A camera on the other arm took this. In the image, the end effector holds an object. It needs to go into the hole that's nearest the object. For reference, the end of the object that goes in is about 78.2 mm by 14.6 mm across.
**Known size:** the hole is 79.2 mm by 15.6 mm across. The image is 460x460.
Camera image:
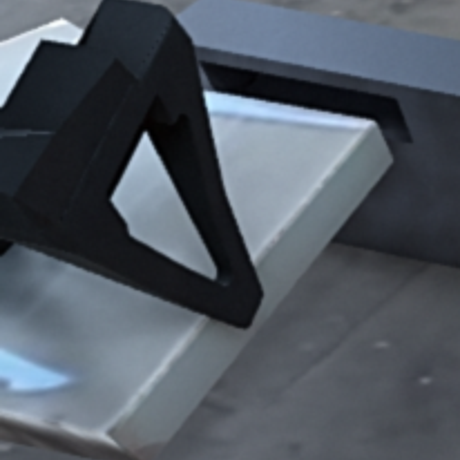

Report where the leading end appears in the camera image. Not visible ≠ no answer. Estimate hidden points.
(288, 122)
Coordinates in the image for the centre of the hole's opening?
(307, 102)
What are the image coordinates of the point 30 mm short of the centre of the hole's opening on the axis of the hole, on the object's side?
(260, 145)
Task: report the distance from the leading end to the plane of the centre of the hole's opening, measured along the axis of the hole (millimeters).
13.2 mm
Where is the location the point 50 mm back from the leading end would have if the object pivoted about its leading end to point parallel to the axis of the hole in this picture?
(205, 198)
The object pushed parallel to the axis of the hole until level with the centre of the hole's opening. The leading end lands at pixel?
(308, 104)
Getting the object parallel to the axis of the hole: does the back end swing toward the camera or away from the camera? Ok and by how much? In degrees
Toward, 1.8 deg
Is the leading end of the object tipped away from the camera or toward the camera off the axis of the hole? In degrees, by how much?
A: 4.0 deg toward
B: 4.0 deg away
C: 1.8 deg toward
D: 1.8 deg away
C
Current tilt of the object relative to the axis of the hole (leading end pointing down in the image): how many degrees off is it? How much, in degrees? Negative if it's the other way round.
-3.2
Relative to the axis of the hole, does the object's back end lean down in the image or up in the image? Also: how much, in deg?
Down, 3.2 deg
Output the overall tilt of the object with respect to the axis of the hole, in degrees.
3.7 deg
